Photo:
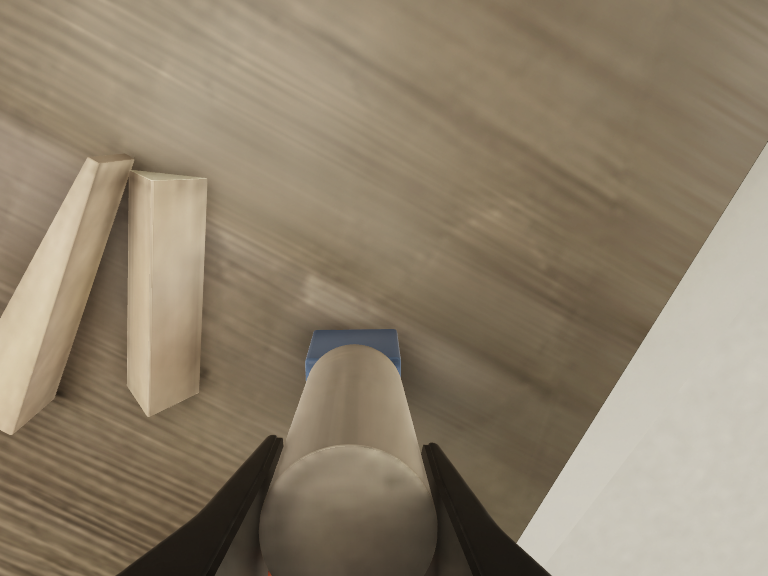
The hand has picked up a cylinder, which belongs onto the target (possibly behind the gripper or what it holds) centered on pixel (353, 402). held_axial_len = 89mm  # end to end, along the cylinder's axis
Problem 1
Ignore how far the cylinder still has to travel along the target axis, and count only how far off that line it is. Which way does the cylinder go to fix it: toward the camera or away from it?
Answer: Away from the camera, 5.5 mm.
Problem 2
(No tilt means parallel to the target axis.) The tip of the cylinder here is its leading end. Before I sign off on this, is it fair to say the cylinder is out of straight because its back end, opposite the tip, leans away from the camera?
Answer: No
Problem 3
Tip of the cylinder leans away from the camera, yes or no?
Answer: Yes
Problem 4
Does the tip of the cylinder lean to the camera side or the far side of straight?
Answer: It leans to the far side, by 9°.
